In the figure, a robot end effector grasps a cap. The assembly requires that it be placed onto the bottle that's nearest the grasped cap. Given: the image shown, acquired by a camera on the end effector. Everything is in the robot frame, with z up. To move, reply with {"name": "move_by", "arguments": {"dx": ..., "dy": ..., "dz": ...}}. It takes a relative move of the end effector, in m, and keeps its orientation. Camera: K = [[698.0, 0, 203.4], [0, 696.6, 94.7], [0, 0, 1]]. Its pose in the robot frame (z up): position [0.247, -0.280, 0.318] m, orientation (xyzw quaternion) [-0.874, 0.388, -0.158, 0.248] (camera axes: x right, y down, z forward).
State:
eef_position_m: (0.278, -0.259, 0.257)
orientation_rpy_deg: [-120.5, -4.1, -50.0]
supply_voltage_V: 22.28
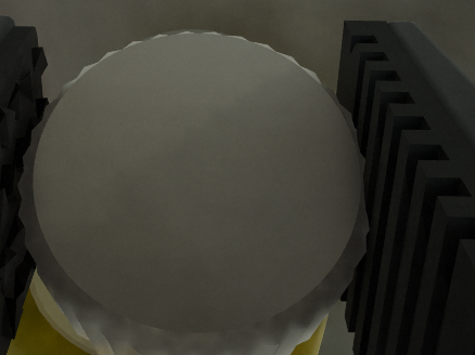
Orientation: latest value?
[-120.5, -4.1, -50.0]

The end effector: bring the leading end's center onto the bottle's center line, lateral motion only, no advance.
{"name": "move_by", "arguments": {"dx": 0.012, "dy": 0.010, "dz": 0.000}}
